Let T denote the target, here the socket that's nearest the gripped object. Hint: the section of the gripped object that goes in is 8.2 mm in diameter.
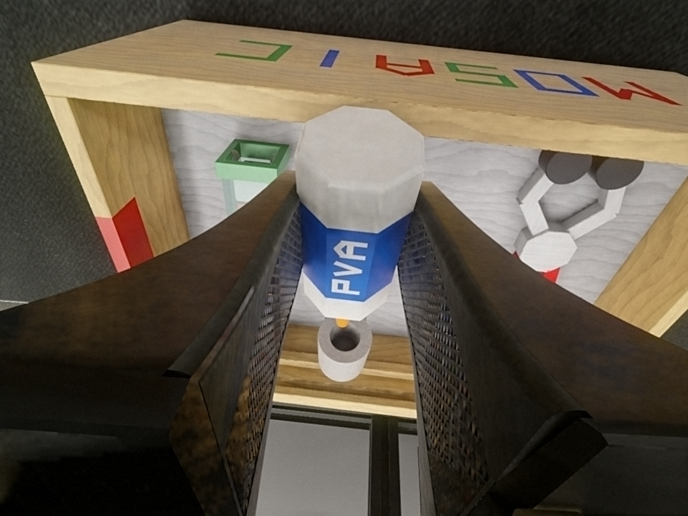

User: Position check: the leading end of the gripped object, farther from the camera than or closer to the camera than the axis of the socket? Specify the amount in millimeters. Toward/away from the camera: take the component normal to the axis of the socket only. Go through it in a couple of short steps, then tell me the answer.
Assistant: Leading end at [342, 322], socket at [345, 336]
Gap along the axis ≈ 11.7 mm
Pushed straight in, it lands at [341, 333]
Its miss has a component of 2.5 px farther from the camera
Scale that way ≈ 2.48 px/mm
Offset = 2.5 / 2.48 = 1.0 mm
Final answer: Farther, 1.0 mm
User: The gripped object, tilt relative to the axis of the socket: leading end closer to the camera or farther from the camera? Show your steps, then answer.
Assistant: If it were straight, the gripped object would be seen about 21° from end-on
It's seen about 26° from end-on
Its back end leans 26 - 21 = 5° farther from the camera, so its leading end points closer to the camera
Final answer: Closer
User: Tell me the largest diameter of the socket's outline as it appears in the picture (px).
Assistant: 31 px
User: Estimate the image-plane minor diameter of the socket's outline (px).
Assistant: 30 px
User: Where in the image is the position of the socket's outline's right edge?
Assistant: [360, 338]
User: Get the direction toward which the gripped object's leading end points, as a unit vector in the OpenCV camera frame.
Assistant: [-0.05, 0.58, 0.81]
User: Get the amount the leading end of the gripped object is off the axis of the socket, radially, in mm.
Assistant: 2.0 mm
